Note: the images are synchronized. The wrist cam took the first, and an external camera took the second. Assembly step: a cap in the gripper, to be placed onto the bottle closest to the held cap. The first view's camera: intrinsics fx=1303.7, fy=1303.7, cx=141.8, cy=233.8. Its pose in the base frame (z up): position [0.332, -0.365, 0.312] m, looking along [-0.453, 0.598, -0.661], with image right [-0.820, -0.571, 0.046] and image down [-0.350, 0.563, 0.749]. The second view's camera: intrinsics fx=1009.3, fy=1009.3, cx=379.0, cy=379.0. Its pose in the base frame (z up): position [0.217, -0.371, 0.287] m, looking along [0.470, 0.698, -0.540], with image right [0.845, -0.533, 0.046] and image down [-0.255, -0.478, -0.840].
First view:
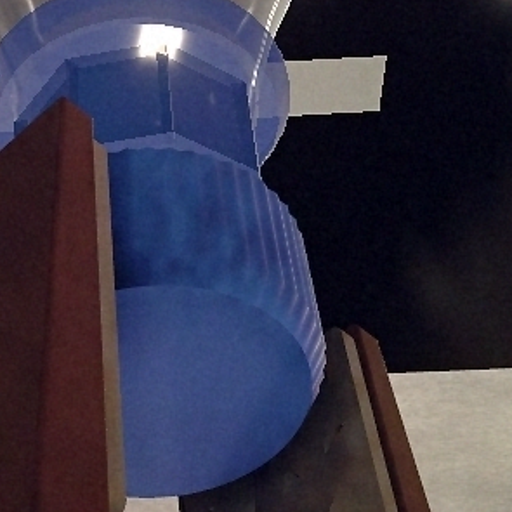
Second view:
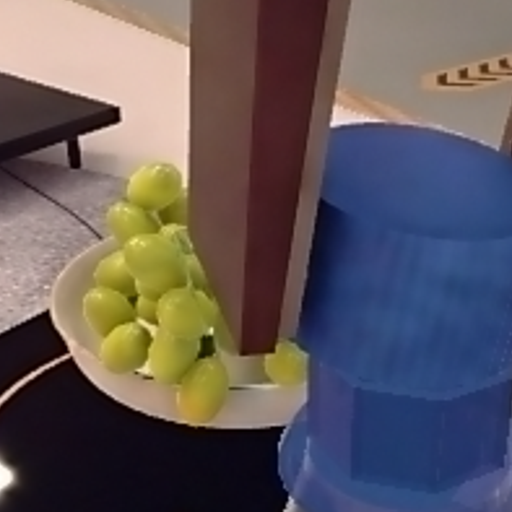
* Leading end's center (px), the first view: (146, 274)
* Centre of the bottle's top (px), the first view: (143, 225)
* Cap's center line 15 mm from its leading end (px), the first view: (155, 391)
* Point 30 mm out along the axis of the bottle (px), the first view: (161, 503)
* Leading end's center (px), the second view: (396, 306)
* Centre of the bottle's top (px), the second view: (418, 339)
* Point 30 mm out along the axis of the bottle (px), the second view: (439, 74)
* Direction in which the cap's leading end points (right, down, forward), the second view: [-0.17, 0.80, 0.58]
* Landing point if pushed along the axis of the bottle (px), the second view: (394, 334)
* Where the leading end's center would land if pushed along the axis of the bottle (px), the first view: (144, 245)
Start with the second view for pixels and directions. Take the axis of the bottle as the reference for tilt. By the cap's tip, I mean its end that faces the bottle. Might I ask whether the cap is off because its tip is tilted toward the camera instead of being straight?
No
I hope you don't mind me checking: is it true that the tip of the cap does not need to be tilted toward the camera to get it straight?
No
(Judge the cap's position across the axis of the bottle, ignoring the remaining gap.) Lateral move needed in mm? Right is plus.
2.8 mm
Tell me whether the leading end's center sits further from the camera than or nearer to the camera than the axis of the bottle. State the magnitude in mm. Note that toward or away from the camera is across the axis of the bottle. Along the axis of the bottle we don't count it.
Further, 0.9 mm
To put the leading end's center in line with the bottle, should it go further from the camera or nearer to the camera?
Nearer
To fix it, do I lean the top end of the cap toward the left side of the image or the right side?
Left side
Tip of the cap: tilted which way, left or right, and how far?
7° to the left
